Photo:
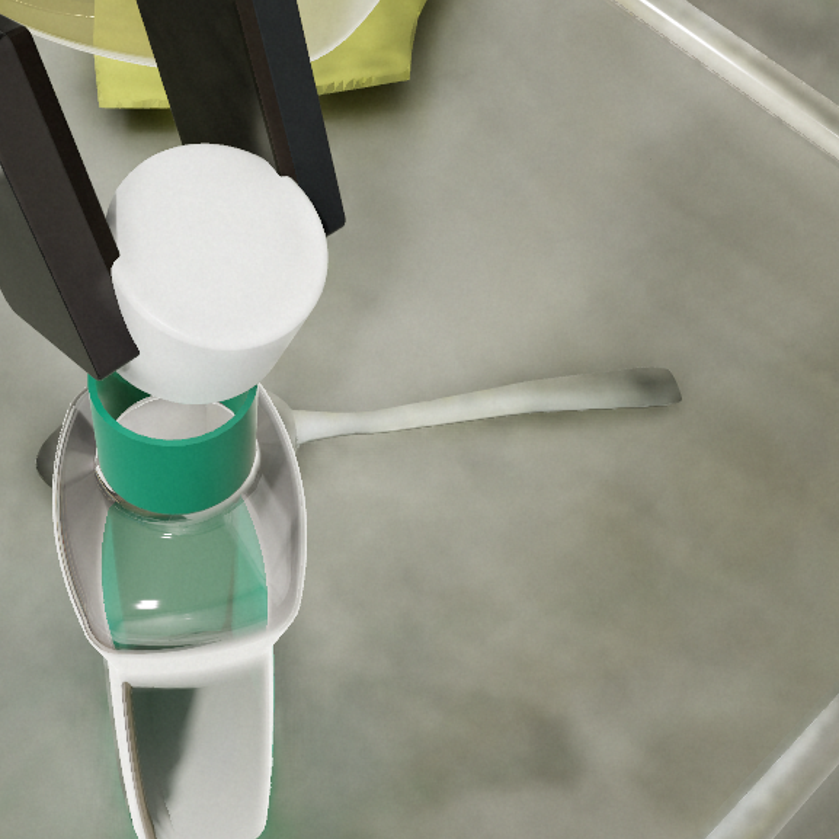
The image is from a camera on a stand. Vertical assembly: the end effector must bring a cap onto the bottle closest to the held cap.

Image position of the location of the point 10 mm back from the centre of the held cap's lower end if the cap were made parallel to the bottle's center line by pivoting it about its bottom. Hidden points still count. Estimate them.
(188, 248)
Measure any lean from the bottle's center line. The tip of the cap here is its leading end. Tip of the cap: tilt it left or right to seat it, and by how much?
Right by 10.4°
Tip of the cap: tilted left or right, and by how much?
Left by 10.4°
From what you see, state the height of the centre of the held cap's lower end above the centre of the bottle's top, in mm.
9 mm
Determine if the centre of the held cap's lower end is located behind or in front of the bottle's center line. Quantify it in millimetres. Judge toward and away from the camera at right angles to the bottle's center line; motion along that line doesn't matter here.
behind, 3 mm
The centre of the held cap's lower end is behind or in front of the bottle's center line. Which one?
behind
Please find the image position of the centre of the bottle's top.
(173, 376)
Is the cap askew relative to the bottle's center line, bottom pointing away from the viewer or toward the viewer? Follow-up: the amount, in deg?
away, 18.1 degrees
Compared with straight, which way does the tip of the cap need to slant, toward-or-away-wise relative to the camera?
Toward the camera
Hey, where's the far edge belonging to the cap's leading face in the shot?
(191, 216)
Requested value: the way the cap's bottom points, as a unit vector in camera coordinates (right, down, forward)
[-0.34, 0.31, 0.89]
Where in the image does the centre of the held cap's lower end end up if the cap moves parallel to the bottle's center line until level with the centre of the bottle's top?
(191, 358)
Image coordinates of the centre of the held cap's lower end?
(189, 308)
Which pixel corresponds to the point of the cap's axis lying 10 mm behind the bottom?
(206, 273)
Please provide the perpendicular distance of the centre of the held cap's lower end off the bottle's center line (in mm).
3 mm
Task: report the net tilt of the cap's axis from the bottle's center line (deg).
20.8 degrees
